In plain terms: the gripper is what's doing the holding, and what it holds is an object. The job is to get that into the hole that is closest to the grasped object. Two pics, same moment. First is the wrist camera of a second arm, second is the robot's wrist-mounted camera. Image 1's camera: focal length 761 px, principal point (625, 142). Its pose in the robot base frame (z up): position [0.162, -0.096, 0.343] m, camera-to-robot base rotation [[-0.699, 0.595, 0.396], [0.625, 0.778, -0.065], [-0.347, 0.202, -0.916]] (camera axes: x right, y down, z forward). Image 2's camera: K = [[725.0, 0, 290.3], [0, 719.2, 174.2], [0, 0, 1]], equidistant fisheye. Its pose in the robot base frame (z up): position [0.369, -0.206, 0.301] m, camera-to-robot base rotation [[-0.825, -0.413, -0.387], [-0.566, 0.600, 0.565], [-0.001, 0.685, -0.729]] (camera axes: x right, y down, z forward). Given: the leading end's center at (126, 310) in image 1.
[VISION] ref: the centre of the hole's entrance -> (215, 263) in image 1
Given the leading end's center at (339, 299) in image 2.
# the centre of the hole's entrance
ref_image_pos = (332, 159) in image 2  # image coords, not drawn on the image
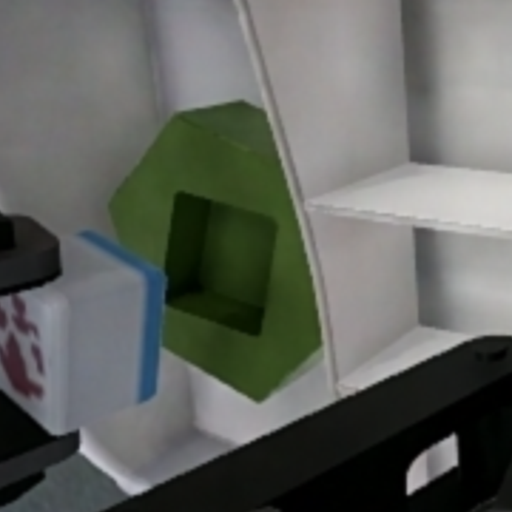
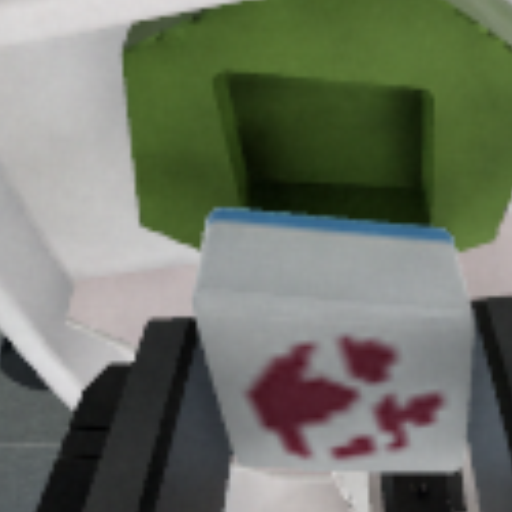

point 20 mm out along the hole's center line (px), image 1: (138, 295)
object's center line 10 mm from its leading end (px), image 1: (71, 326)
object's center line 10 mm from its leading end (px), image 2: (342, 351)
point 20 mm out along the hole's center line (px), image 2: (338, 256)
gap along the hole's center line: 25 mm
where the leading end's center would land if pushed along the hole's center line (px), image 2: (332, 174)
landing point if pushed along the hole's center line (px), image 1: (226, 267)

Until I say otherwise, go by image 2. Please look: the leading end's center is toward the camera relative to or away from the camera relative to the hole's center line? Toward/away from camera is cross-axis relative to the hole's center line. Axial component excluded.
away

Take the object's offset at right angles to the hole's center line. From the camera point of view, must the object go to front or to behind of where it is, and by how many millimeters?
To front, 3 mm

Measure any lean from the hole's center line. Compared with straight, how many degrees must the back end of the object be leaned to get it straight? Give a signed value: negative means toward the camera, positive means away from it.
+12°

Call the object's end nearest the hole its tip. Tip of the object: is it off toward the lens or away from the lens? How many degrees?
Away from the lens, 12°
